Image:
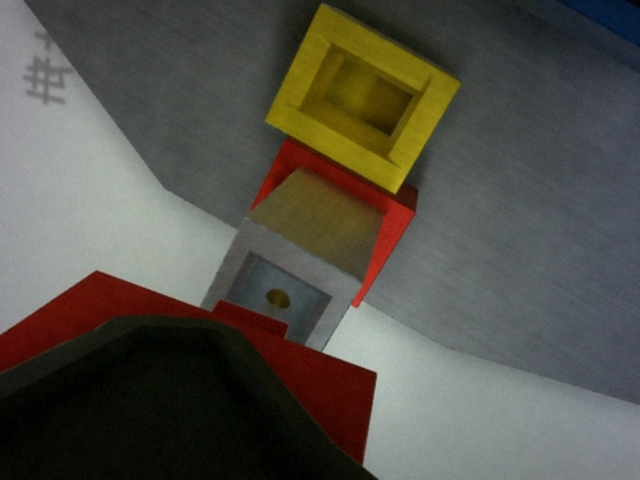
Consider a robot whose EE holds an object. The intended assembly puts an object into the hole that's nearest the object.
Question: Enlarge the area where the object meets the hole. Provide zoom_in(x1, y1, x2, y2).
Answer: zoom_in(160, 140, 430, 410)
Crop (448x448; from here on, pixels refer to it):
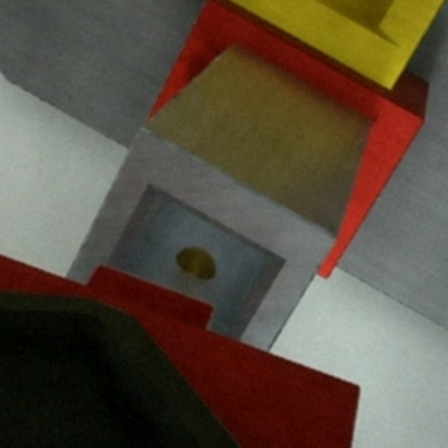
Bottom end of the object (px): (157, 301)
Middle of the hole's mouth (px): (192, 267)
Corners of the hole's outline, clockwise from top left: (151, 189), (279, 262), (231, 342), (108, 272)
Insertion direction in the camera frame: [0.18, -0.30, 0.94]
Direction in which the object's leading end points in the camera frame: [0.17, -0.30, 0.94]
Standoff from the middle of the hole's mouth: 1 mm
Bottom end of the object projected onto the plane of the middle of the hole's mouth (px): (160, 296)
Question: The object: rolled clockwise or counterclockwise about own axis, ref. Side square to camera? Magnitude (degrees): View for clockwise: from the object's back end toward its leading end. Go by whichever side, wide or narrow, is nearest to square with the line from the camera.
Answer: 13.7 degrees counterclockwise
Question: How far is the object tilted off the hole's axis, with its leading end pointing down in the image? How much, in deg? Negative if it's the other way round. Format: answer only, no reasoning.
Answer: +0.3
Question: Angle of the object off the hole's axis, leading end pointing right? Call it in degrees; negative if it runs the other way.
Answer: -0.7
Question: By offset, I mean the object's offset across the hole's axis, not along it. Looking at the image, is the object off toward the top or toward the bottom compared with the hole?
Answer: It's off toward the bottom of the image.
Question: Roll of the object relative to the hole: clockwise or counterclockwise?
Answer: Counterclockwise
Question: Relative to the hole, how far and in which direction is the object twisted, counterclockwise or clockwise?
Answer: It's twisted 10.6° counterclockwise.
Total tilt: 0.7 degrees
